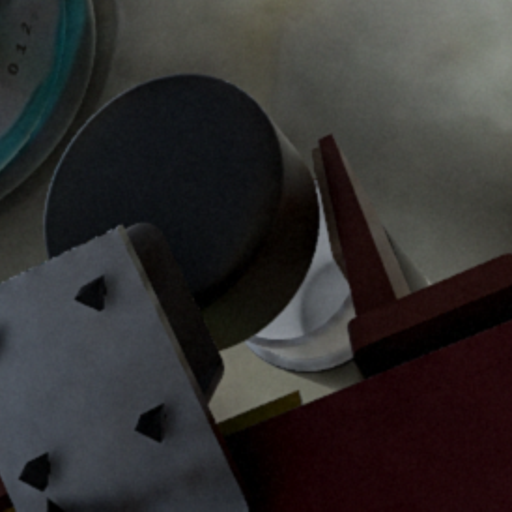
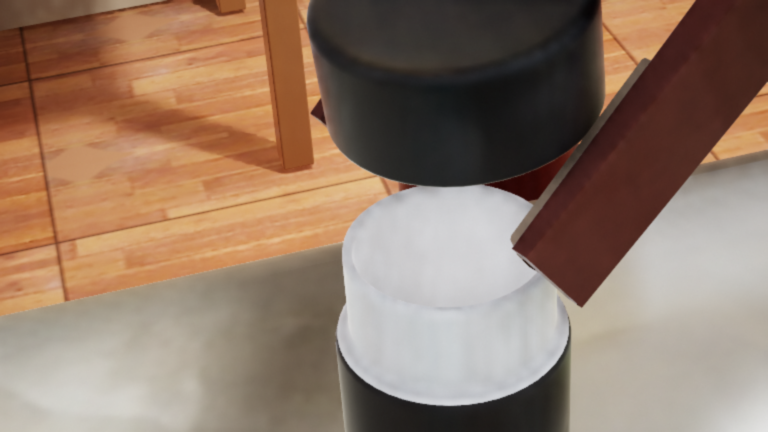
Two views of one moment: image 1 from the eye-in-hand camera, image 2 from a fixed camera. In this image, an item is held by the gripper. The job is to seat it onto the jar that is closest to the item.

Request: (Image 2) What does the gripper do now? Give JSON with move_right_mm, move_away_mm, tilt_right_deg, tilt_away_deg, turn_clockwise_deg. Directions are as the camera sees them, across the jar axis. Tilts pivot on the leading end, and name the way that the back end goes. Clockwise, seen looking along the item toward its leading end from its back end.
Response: {"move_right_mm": -3.9, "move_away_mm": 3.1, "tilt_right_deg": 4, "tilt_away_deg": 4, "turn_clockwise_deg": 0}
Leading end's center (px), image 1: [205, 230]
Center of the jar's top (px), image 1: [279, 256]
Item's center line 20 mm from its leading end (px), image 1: [159, 192]
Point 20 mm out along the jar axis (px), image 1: [249, 234]
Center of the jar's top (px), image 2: [449, 242]
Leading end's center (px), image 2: [464, 99]
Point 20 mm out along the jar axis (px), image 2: [445, 157]
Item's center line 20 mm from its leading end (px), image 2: [452, 4]
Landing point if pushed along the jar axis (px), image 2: [469, 251]
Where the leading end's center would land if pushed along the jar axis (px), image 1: [262, 268]
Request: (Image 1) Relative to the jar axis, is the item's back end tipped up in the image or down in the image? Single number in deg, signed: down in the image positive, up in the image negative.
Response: -5.3
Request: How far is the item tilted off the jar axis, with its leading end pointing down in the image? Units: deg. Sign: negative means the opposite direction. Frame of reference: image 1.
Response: 5.3
